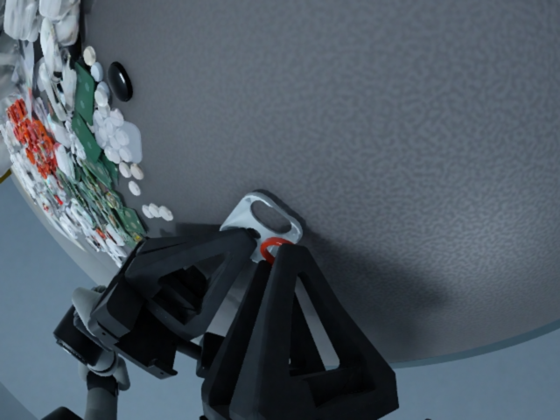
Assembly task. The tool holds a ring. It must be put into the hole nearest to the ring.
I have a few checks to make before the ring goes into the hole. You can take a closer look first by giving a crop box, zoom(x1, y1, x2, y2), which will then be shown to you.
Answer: zoom(200, 90, 450, 340)
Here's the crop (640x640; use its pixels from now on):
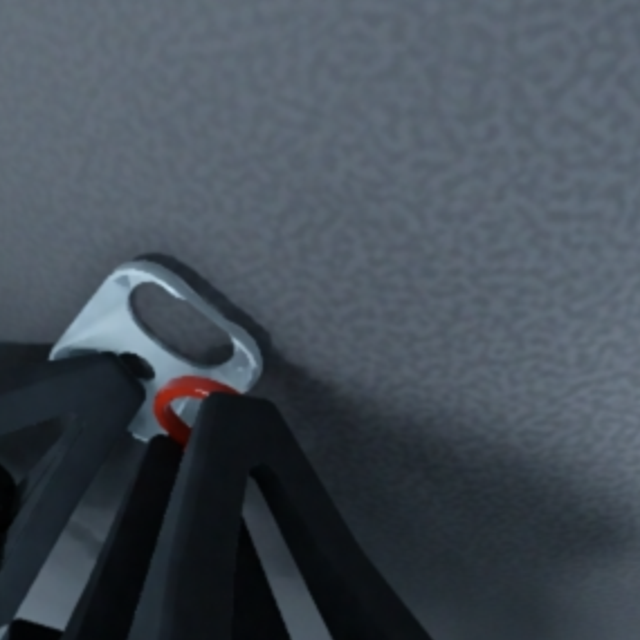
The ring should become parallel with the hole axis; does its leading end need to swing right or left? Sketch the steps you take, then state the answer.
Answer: Leading end at [223, 419]
10 mm back along its center line: [207, 458]
If it were straight, that would be at [204, 457]
The difference has a component of 3.4 px right
At about 5.13 px/mm, that's 3.4 / 5.13 = 0.7 mm
Its back end leans asin(0.7 / 10) = 4° that way, so its leading end points left
=> Right
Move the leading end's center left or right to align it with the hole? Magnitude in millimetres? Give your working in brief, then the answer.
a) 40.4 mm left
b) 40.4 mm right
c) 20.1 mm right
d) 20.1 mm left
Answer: Leading end at [223, 419], hole at [142, 367]
Gap along the axis ≈ 6.1 mm
Pushed straight in, it lands at [234, 397]
Its miss has a component of 94.3 px right
Scale that way ≈ 4.7 px/mm
Offset = 94.3 / 4.7 = 20.1 mm
=> d
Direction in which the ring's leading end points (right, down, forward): [0.32, -0.66, 0.68]
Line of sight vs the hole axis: 55 deg
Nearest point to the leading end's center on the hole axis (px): [130, 387]
